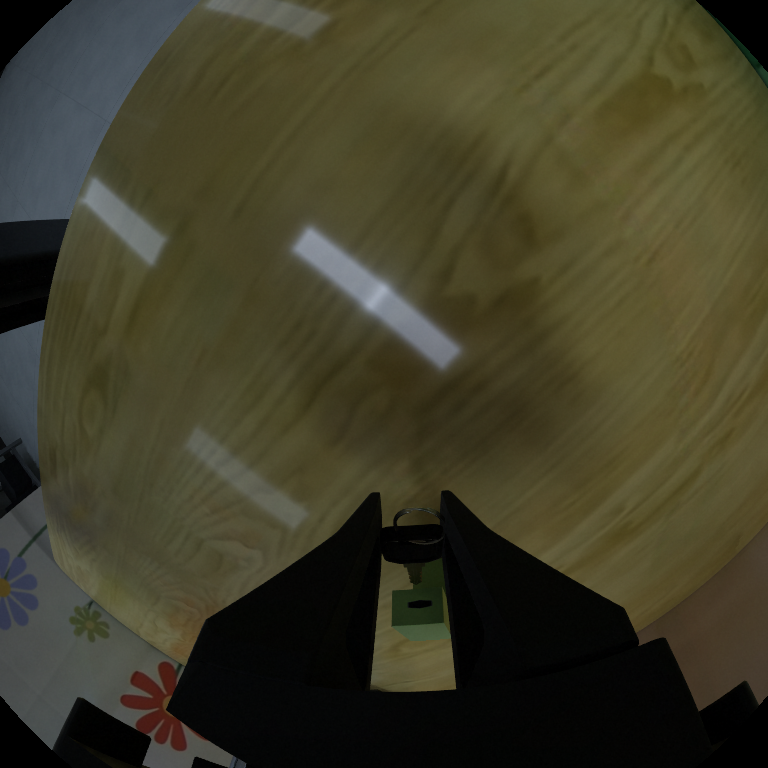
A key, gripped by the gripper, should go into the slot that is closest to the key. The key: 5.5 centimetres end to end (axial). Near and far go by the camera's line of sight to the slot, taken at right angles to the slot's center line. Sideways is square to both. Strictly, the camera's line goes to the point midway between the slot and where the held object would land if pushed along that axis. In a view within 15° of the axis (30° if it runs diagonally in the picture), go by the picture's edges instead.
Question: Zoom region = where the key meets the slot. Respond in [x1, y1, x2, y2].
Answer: [360, 530, 460, 630]
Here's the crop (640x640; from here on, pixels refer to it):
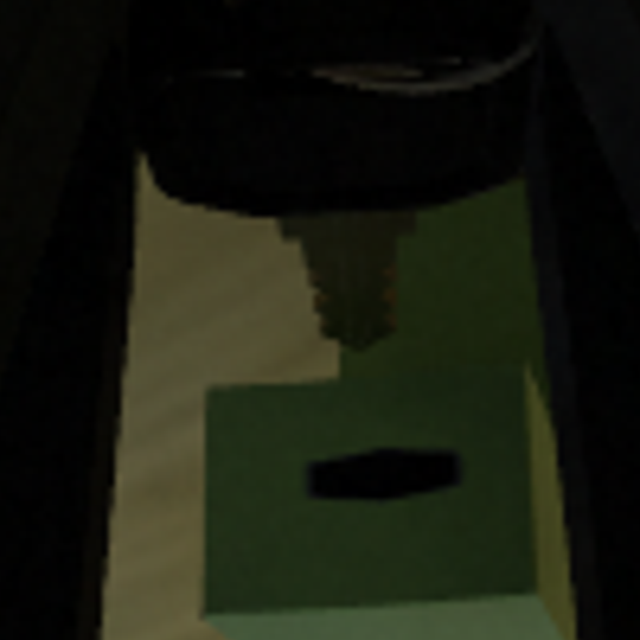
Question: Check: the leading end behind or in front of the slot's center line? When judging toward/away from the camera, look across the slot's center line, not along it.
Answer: behind
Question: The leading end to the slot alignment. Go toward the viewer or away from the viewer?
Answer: toward
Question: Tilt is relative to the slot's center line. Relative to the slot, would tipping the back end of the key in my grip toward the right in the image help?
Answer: No
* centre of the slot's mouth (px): [383, 475]
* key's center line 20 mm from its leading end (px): [346, 214]
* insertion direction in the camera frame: [0.25, 0.77, 0.59]
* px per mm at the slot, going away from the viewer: 14.2
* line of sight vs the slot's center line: 17°
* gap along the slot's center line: 3 mm
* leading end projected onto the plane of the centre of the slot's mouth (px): [366, 353]
